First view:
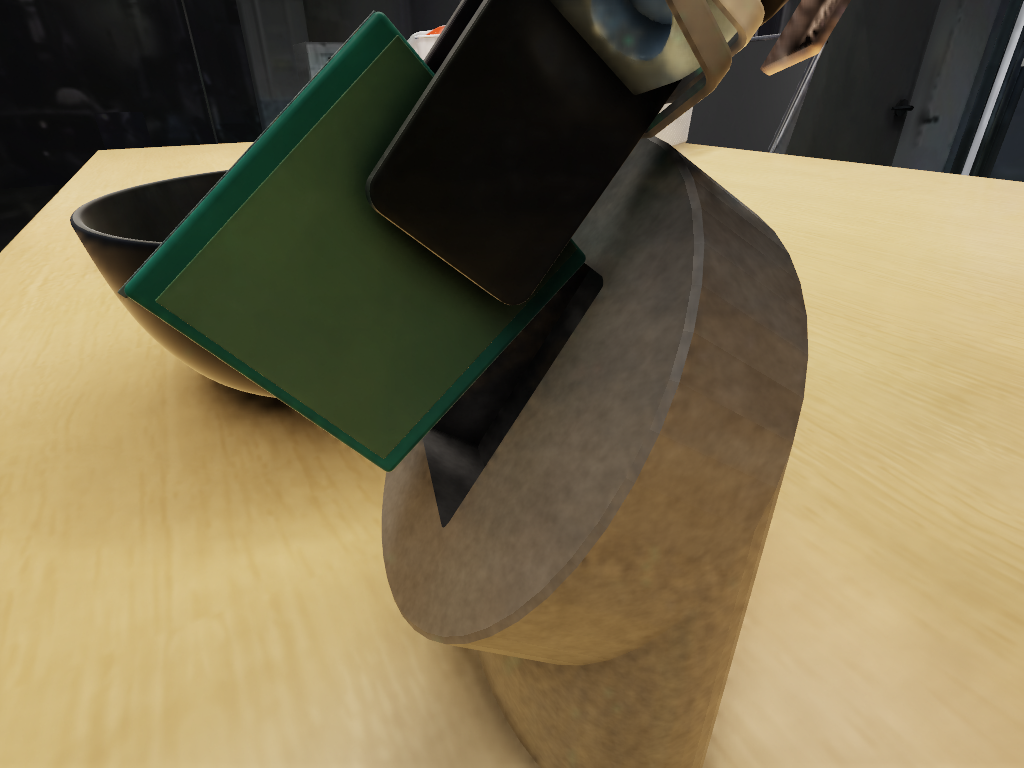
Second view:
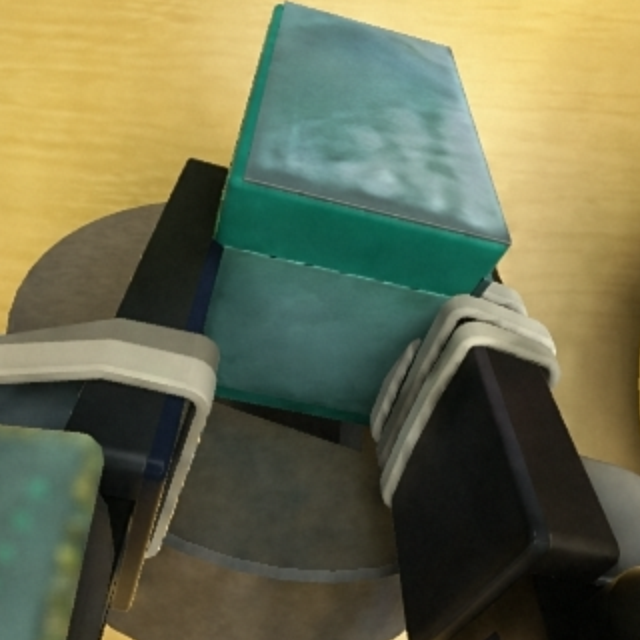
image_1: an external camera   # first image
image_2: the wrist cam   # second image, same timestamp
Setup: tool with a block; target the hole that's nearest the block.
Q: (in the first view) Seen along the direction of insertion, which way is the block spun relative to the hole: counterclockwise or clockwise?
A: It's spun counterclockwise.
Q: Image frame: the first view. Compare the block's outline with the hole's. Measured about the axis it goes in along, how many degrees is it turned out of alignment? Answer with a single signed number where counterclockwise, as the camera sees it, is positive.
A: +9.3 degrees
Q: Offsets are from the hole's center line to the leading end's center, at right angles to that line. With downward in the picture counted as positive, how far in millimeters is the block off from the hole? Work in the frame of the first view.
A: -1.8 mm
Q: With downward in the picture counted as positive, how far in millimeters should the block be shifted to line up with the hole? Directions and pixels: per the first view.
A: +1.8 mm
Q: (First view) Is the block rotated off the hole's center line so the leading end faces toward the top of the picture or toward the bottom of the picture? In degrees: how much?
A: 16.1 degrees down
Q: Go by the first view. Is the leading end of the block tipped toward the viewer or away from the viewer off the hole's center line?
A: Away
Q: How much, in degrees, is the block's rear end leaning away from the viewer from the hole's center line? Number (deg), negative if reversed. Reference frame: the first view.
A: -3.4
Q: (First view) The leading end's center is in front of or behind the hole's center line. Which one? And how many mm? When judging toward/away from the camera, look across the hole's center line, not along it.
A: 0.2 mm in front
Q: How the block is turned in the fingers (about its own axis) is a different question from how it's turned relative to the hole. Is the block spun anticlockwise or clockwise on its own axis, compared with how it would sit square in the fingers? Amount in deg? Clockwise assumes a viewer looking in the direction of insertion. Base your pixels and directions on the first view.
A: 0.8 degrees anticlockwise
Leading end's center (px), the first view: (464, 341)
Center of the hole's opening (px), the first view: (493, 367)
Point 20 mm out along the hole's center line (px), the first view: (377, 314)
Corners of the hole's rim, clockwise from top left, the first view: (537, 226), (607, 279), (442, 531), (419, 425)
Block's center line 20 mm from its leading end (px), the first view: (363, 249)
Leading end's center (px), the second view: (292, 294)
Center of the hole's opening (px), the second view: (281, 318)
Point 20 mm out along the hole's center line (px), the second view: (316, 214)
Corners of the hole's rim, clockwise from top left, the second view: (231, 232), (371, 279), (361, 452), (143, 378)
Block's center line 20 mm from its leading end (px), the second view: (328, 203)
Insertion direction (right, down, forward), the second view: [-0.28, 0.87, 0.41]
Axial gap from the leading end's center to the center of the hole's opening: 6.4 mm
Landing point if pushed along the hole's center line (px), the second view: (281, 325)
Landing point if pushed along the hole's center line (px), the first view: (498, 357)
